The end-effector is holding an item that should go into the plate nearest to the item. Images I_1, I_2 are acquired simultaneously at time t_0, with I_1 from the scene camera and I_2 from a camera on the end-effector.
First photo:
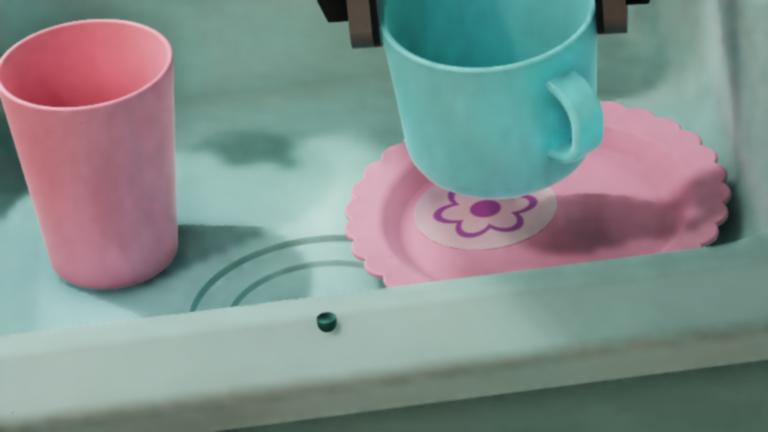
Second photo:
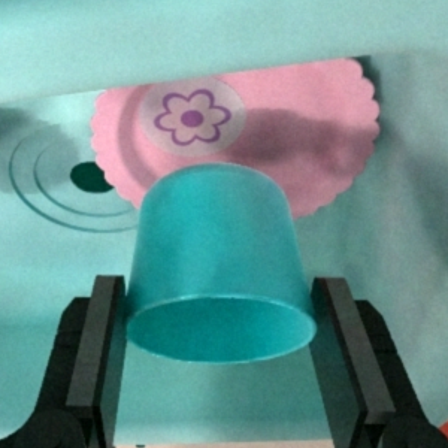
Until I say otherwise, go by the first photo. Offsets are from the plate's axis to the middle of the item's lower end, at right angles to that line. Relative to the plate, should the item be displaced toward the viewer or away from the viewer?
Away from the viewer
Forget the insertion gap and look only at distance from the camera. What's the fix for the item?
Move it away from the camera.
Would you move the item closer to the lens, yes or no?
No
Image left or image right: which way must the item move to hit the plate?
Image right
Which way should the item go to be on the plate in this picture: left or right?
right
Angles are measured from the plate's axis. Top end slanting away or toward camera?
toward
